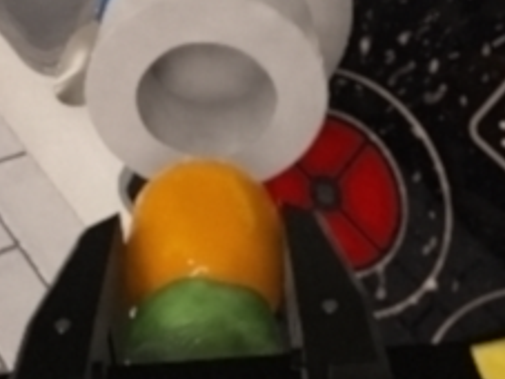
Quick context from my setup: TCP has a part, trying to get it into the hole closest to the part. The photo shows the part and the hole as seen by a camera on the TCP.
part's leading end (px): (205, 194)
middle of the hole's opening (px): (206, 102)
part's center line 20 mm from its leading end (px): (205, 258)
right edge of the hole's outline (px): (277, 104)
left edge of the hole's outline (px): (135, 100)
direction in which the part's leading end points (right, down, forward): [-0.01, -0.67, 0.74]
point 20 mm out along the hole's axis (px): (204, 146)
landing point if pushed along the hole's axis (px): (207, 130)
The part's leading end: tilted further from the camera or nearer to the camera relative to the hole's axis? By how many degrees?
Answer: nearer, 8.0 degrees
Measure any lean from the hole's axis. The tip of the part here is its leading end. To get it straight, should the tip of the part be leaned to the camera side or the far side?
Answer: Lean it 8.0° to the far side.
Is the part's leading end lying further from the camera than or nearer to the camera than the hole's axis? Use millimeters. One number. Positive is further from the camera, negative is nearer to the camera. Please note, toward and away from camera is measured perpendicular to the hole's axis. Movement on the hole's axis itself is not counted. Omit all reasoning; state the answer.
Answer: 10
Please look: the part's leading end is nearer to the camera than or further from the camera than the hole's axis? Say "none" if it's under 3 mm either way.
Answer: further
